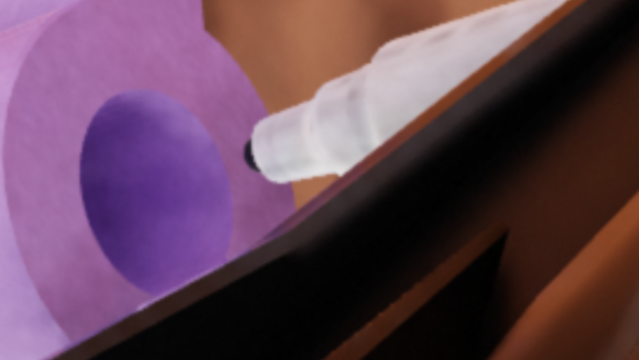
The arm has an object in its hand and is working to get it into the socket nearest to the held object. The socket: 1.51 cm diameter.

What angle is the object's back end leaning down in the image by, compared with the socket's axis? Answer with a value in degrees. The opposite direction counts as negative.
+1
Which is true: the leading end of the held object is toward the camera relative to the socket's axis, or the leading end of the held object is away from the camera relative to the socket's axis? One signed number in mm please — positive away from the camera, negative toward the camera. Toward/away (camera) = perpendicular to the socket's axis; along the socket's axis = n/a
+5.1
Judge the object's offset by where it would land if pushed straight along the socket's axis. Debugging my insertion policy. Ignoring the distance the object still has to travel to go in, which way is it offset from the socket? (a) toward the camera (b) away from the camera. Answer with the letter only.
b
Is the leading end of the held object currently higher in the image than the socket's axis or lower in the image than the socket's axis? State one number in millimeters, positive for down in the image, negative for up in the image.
-0.4
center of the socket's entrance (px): (158, 192)
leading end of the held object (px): (248, 157)
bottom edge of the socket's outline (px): (190, 295)
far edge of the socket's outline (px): (226, 170)
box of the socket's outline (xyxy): [79, 88, 232, 297]
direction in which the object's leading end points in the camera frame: [-0.69, 0.29, 0.66]
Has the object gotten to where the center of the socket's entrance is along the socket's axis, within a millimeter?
no
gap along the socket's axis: 4.7 mm
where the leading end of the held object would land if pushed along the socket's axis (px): (203, 171)
